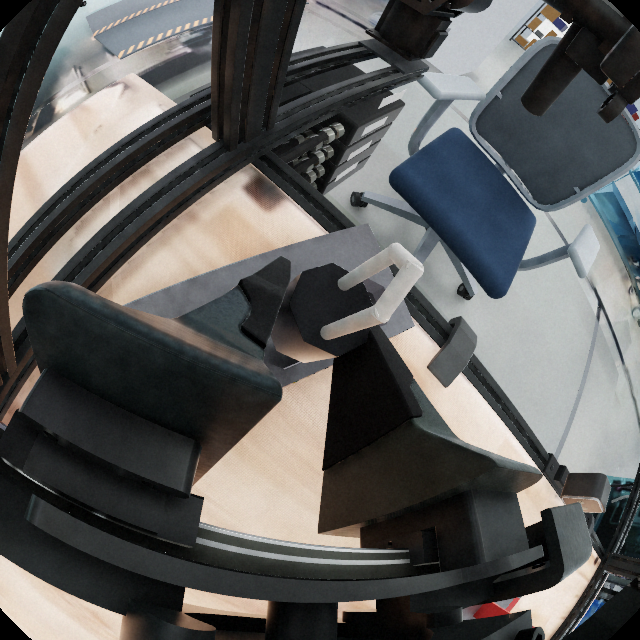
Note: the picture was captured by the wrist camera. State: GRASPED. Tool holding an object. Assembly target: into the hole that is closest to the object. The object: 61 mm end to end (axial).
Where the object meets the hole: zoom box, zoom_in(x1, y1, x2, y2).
zoom_in(170, 160, 450, 440)
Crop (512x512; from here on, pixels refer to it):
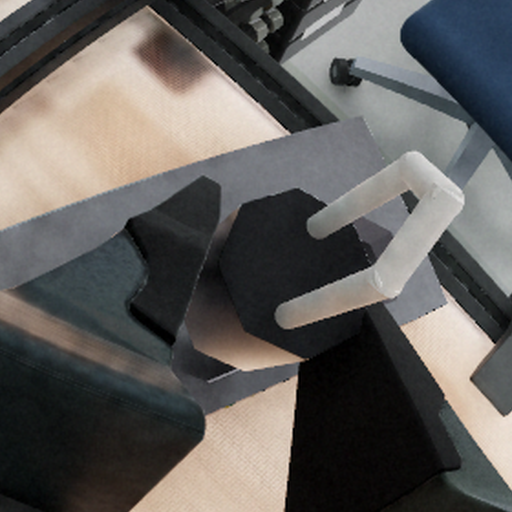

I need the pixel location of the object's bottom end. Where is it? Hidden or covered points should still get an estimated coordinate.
[242, 300]

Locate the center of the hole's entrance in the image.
[208, 326]

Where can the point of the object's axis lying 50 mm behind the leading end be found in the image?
[395, 223]

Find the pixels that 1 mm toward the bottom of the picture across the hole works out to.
3.9

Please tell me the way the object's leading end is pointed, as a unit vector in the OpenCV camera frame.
[-0.42, 0.20, 0.89]

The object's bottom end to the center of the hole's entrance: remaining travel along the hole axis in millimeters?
Hard to tell when looking along the axis: about 23 to 38 mm. A side view would help.

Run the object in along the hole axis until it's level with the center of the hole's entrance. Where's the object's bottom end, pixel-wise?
[215, 321]

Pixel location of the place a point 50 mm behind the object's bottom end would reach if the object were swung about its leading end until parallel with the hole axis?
[336, 226]

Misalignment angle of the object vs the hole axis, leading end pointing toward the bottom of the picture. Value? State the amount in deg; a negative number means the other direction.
2

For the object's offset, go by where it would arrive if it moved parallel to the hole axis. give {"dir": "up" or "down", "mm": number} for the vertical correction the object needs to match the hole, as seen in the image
{"dir": "down", "mm": 1.1}

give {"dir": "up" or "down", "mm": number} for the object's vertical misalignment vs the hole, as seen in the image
{"dir": "up", "mm": 1.1}

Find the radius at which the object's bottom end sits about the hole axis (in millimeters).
2.1 mm
